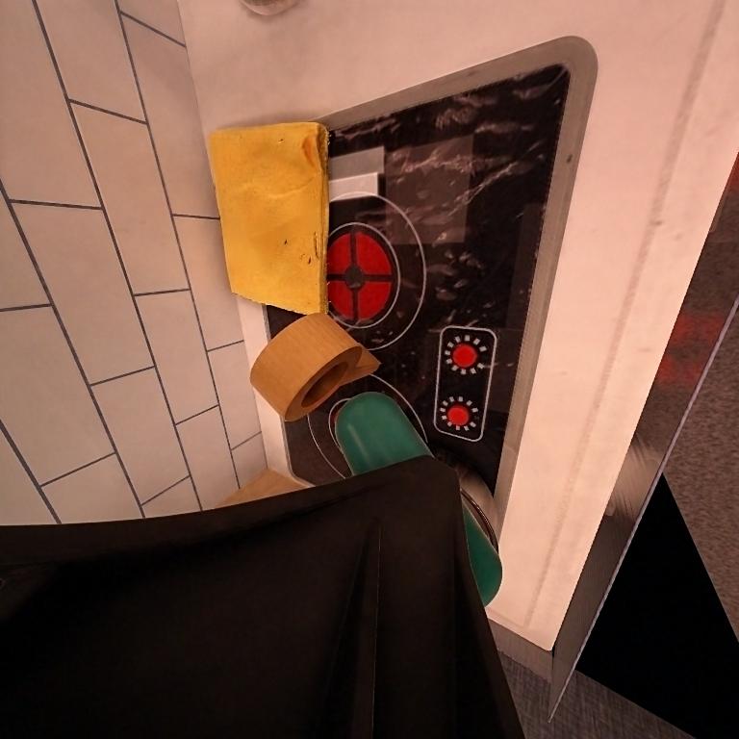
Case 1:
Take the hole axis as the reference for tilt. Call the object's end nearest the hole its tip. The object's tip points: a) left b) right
b
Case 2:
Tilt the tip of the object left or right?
Left
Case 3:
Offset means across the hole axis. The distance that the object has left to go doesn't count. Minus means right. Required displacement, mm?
3.5 mm
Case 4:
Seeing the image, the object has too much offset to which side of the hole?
The right
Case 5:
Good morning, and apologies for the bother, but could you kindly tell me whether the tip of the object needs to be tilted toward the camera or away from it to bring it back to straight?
Toward
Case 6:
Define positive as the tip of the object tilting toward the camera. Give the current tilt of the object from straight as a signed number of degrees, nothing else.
-13
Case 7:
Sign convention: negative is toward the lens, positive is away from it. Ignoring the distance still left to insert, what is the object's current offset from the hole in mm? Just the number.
-12.6
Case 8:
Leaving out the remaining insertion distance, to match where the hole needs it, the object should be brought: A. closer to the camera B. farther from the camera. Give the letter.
B
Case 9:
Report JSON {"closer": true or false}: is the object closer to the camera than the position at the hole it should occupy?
{"closer": true}
